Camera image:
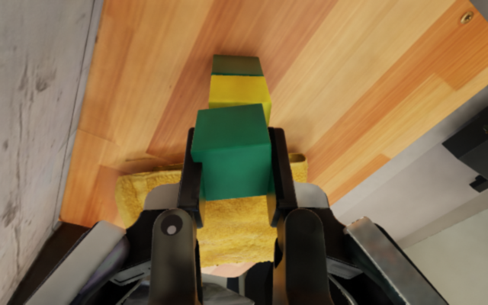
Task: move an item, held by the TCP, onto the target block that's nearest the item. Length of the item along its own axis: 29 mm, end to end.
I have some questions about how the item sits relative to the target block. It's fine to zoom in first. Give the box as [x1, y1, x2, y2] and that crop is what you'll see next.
[160, 60, 300, 200]
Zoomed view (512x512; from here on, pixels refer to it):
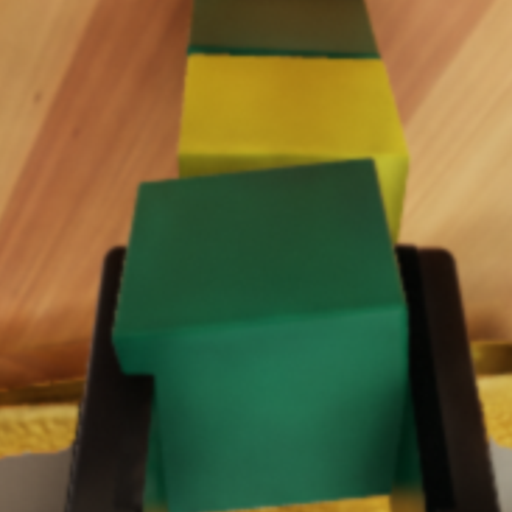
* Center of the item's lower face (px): (269, 263)
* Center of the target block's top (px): (290, 250)
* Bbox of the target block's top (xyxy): [175, 151, 412, 333]
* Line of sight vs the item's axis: 36°
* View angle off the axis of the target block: 36°
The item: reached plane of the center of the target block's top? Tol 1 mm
No
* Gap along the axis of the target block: 2.7 mm
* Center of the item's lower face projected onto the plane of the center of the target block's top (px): (269, 251)
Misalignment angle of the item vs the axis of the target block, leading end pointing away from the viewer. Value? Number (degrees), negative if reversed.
0
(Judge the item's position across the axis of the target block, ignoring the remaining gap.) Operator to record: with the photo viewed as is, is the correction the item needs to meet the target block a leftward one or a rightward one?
Rightward
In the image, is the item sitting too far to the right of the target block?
No
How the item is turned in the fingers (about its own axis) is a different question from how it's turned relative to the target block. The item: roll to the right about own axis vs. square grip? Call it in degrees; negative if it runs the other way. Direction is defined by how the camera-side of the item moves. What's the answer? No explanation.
-8
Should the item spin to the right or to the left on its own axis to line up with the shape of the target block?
Right
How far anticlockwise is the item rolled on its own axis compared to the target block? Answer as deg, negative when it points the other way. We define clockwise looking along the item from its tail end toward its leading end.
8
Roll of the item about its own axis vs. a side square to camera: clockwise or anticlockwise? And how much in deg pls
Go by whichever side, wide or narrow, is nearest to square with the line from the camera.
Anticlockwise, 5°
